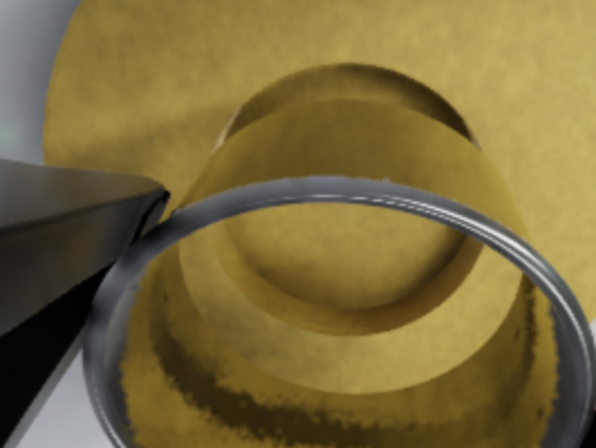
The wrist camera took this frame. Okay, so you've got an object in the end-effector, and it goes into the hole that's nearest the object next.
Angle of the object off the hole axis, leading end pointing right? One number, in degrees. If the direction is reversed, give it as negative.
2
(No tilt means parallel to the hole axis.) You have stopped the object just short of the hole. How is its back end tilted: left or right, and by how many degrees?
Left, 2°
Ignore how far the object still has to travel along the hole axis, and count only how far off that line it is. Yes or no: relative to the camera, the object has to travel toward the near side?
Yes
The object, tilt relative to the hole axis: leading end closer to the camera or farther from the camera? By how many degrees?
closer, 7°
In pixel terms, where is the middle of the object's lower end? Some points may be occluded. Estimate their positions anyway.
(349, 272)
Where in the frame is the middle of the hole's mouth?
(347, 215)
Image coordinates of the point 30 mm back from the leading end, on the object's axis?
(339, 385)
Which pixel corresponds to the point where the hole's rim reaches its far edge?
(345, 336)
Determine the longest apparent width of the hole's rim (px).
289 px
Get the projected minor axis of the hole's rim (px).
272 px
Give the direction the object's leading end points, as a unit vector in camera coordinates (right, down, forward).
[0.05, -0.57, 0.82]
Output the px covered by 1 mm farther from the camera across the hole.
4.1
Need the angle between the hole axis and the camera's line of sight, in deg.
21°
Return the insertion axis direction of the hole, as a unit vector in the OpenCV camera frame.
[0.00, -0.46, 0.89]
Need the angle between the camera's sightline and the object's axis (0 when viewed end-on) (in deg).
34°
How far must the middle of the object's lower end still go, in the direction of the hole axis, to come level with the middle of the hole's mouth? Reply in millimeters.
28 mm
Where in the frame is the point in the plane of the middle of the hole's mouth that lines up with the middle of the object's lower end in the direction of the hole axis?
(350, 219)
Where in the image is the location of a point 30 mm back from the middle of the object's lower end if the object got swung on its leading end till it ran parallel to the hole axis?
(348, 365)
